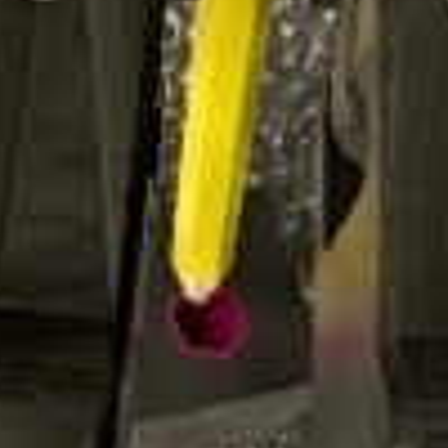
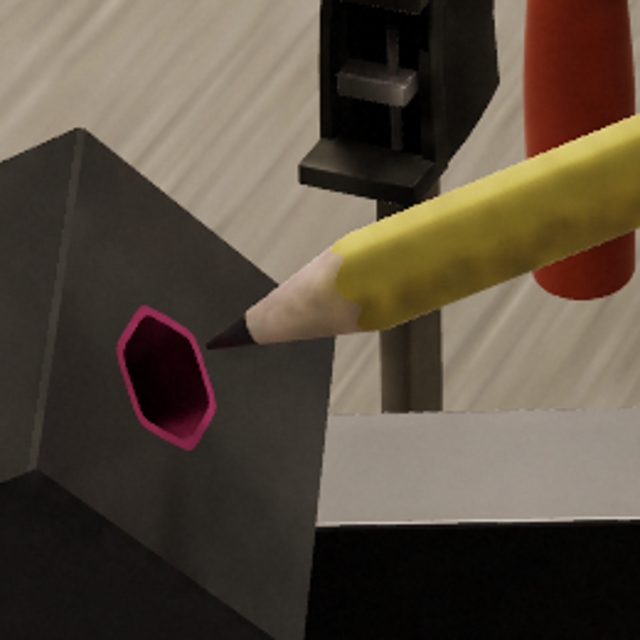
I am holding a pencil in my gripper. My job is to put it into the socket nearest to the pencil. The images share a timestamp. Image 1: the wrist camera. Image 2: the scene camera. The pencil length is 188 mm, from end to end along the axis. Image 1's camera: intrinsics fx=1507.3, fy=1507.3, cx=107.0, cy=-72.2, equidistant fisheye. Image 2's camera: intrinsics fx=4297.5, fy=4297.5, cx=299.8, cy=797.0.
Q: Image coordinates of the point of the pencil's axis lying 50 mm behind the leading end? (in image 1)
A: [225, 73]

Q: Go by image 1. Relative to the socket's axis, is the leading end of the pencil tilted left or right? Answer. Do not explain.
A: Right

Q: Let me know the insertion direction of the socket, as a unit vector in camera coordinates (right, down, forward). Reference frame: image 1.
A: [-0.22, 0.58, 0.78]

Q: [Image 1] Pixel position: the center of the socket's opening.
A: [208, 319]

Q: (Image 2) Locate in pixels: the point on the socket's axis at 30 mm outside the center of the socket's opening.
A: [502, 244]

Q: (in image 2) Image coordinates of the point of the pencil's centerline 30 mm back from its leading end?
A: [581, 194]

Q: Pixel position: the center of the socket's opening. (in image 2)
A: [166, 377]

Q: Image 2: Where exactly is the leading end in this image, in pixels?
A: [207, 346]

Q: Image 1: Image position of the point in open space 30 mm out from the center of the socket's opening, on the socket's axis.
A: [280, 224]

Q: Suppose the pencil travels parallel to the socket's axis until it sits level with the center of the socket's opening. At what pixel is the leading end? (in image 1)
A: [190, 316]

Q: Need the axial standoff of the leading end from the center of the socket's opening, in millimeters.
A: 2.7 mm

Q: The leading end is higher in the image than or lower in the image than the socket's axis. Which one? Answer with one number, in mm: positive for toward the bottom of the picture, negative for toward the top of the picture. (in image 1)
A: -0.3

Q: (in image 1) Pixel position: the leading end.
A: [195, 308]

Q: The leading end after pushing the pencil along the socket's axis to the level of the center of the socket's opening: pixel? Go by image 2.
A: [178, 358]

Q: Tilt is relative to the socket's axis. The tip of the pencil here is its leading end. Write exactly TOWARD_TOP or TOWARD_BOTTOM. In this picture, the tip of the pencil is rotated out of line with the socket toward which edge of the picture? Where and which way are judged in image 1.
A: TOWARD_BOTTOM

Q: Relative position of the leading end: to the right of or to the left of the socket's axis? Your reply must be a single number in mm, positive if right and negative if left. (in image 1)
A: -2.4
